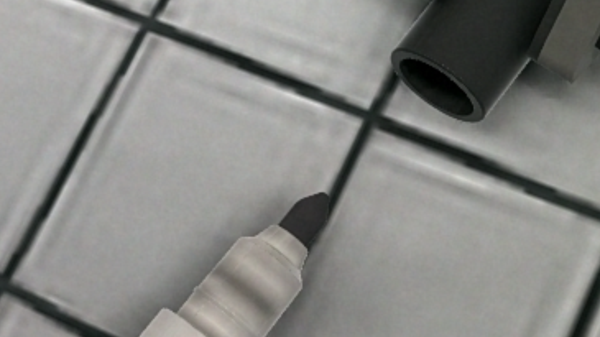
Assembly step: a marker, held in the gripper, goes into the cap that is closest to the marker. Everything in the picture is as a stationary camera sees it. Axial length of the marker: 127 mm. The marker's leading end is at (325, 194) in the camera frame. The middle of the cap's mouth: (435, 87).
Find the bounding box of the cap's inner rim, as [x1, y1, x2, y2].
[399, 58, 473, 115]
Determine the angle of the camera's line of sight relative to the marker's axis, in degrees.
77
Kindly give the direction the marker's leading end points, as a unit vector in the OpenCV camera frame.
[0.63, -0.76, 0.12]
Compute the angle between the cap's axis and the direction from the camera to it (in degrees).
70
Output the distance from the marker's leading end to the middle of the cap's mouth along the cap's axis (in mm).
21.9
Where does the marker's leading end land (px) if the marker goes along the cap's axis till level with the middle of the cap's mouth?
(421, 72)
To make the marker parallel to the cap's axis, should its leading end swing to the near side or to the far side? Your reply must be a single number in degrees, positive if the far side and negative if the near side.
0
